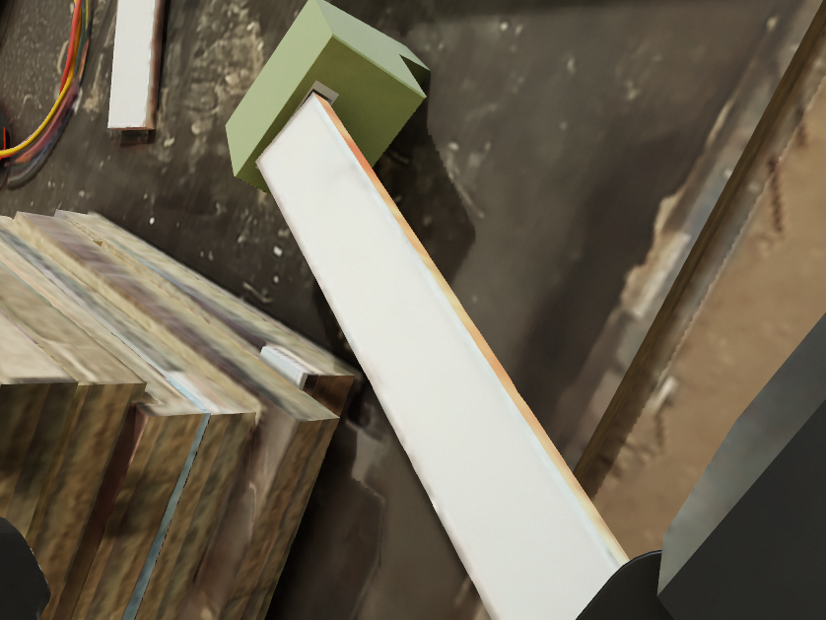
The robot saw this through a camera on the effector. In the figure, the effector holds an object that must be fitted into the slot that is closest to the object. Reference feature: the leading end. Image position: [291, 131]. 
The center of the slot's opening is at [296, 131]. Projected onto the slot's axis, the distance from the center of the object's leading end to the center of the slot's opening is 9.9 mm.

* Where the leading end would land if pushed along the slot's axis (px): [286, 117]

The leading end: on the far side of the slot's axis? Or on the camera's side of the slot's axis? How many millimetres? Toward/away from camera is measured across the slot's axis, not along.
Camera's side, 5.5 mm

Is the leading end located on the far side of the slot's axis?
No

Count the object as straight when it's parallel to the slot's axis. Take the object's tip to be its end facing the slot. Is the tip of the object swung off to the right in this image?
No.

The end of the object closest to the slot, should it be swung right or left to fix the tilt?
It should be swung right.
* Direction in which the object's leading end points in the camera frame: [-0.42, -0.68, 0.61]
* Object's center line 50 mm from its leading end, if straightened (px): [318, 218]

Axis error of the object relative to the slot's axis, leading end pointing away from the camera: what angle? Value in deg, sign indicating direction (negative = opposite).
-11.2

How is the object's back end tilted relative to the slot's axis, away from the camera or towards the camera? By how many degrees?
Away, 11.2°
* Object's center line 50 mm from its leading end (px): [353, 237]
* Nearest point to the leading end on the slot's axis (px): [301, 145]

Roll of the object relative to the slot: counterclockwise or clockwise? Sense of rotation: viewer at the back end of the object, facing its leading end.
Clockwise

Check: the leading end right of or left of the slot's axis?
Left
